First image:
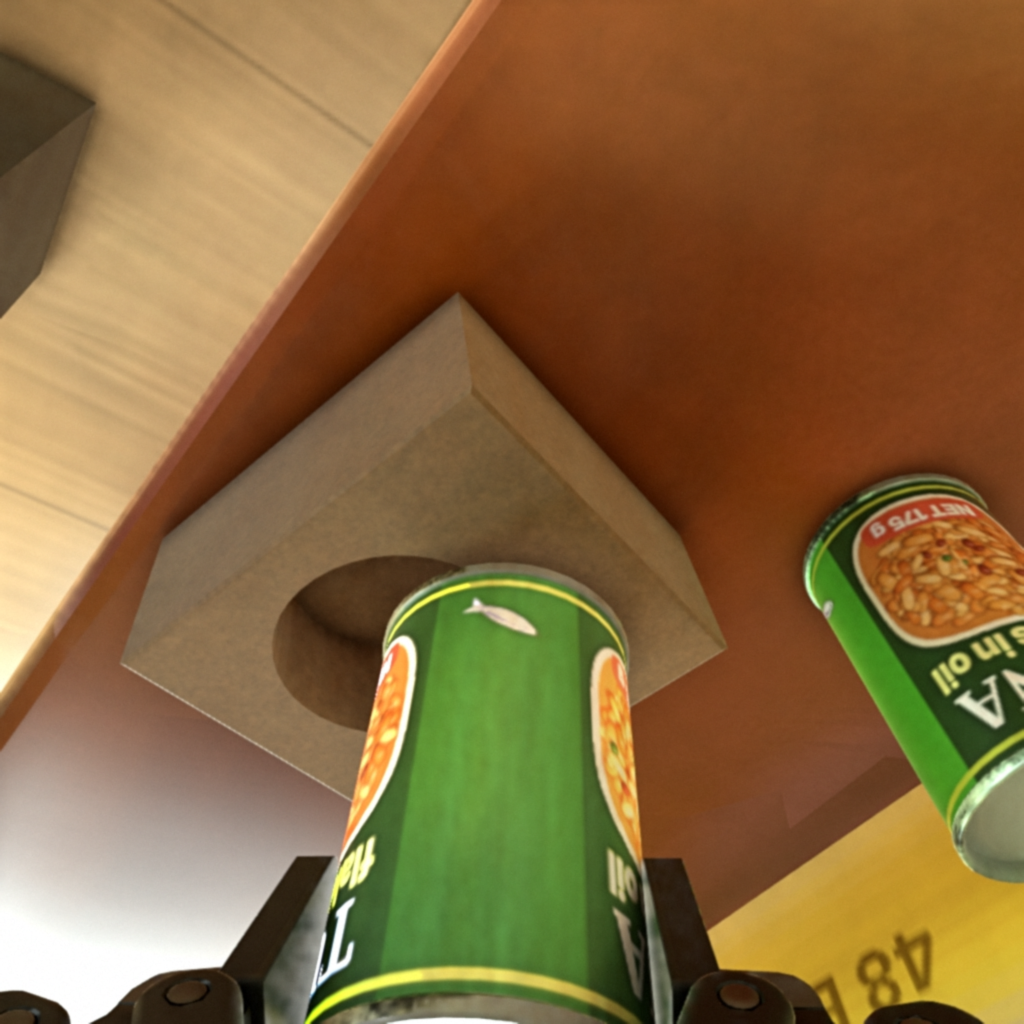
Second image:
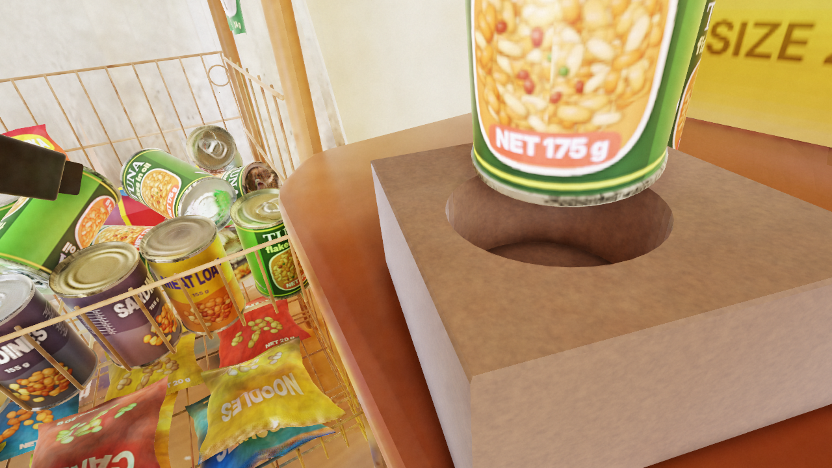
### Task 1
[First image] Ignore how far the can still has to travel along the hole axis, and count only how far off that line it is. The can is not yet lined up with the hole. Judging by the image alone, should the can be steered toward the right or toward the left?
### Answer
Toward the left
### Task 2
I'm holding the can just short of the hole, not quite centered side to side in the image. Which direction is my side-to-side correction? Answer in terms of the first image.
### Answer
Leftward.
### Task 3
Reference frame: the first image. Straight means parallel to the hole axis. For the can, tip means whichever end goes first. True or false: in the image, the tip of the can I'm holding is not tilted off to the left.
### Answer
True
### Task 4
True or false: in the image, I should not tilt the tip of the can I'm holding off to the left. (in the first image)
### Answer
False
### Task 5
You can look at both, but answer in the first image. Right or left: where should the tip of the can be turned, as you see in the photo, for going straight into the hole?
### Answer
left
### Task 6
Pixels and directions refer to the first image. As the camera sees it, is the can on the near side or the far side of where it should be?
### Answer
the near side
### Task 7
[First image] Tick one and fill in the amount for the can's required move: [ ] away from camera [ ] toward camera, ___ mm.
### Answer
Away from camera, 1 mm
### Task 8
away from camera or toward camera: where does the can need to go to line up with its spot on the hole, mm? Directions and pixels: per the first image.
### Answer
away from camera, 1 mm
